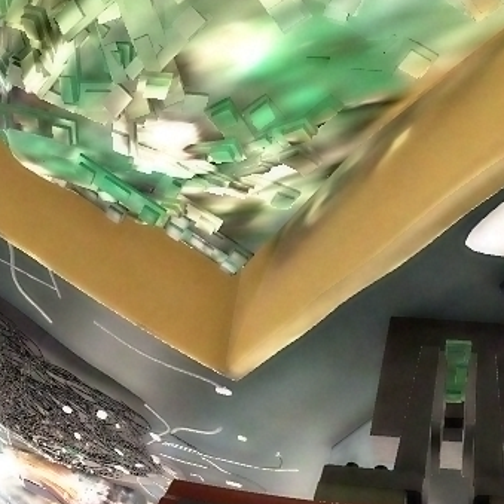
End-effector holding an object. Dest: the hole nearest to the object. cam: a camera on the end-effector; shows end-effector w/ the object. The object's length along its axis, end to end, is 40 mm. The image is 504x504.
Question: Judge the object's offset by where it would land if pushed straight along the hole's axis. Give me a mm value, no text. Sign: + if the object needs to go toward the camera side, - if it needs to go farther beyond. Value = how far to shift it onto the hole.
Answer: -2
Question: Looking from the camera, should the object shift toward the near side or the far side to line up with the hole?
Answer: Far side
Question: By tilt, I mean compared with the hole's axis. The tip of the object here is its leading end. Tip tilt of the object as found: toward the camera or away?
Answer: As found, the tip is tilted 3° away from the camera.
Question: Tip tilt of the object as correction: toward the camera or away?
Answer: As correction, the tip should be tilted 3° toward the camera.
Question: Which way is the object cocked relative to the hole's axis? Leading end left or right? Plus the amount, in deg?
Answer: 0°
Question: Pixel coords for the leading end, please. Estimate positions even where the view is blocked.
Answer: (455, 400)
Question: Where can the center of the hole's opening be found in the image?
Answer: (453, 422)
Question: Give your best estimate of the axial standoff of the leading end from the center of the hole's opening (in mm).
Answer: 21 mm
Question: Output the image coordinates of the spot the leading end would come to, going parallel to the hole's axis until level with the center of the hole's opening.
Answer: (453, 426)
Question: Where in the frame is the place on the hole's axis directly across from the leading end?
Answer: (455, 397)
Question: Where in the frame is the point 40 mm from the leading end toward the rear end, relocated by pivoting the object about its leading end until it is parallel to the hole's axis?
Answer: (459, 338)
